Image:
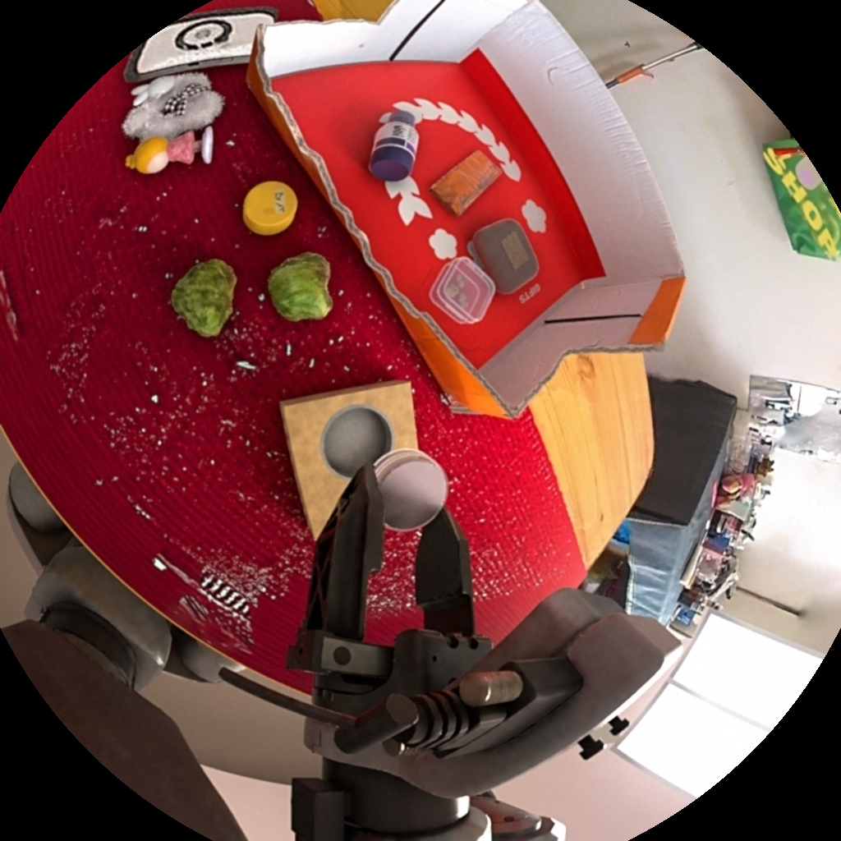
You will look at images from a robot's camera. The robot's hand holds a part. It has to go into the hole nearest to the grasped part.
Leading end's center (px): (401, 484)
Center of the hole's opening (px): (358, 443)
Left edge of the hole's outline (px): (323, 447)
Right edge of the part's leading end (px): (436, 479)
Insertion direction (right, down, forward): [-0.48, -0.16, 0.86]
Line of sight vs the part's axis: 33°
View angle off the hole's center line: 23°
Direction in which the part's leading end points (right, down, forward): [-0.42, -0.24, 0.88]
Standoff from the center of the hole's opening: 36 mm
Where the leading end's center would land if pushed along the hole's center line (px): (374, 464)
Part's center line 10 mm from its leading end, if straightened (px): (410, 491)

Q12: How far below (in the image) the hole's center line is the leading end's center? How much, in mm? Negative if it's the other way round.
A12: 13

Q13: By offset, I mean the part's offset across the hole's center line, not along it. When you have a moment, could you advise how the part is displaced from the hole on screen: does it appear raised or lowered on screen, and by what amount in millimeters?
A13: Lowered, 13 mm

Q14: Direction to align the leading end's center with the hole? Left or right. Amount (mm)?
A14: 9 mm left

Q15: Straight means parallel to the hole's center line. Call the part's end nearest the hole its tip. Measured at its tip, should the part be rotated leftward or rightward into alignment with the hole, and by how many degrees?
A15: Leftward, 4°

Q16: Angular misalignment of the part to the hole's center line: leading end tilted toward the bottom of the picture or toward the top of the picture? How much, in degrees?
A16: 4° up
